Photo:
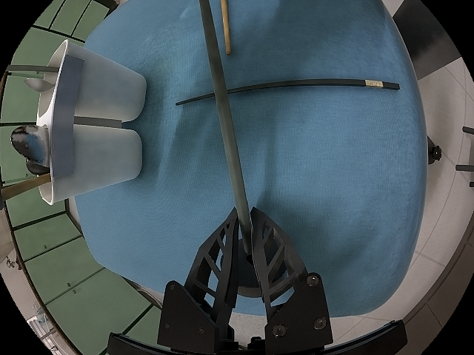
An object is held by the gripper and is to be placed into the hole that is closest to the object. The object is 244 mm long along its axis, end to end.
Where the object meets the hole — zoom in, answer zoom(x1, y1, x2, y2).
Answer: zoom(200, 220, 300, 320)
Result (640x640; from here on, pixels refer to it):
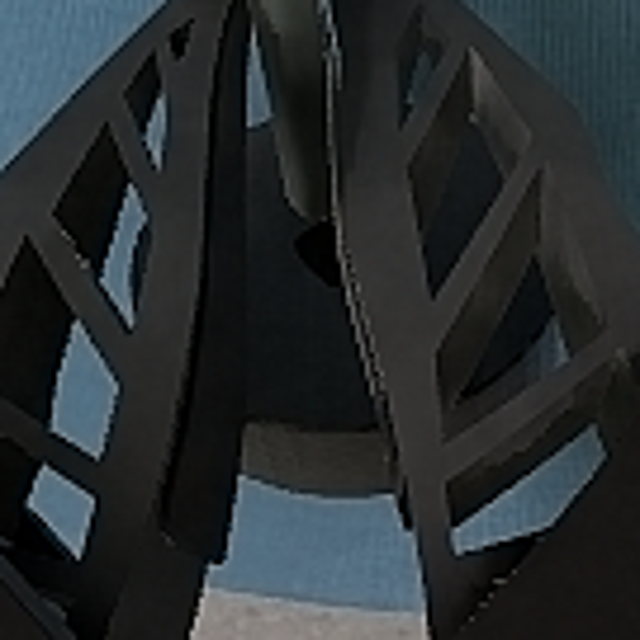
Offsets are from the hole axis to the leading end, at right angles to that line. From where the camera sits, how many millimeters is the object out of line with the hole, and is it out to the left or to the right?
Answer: 2.2 mm, to the left
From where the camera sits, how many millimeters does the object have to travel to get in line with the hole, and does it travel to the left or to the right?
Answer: 2.2 mm, to the right
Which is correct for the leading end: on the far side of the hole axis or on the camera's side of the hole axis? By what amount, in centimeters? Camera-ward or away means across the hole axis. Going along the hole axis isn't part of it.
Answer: camera's side, 0.39 cm
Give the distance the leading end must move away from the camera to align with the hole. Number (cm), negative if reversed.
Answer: 0.39
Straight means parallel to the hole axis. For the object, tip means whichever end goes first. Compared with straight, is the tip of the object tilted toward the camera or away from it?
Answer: The tip is tilted 3° toward the camera.
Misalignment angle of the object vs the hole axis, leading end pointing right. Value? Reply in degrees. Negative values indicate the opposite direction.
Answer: 1
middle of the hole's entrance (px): (346, 245)
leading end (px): (322, 203)
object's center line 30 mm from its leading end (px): (286, 8)
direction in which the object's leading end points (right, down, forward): [0.17, 0.92, 0.35]
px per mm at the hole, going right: 7.7
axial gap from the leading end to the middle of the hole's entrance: 1.36 cm
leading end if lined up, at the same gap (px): (336, 178)
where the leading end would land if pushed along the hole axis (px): (333, 270)
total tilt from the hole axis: 3°
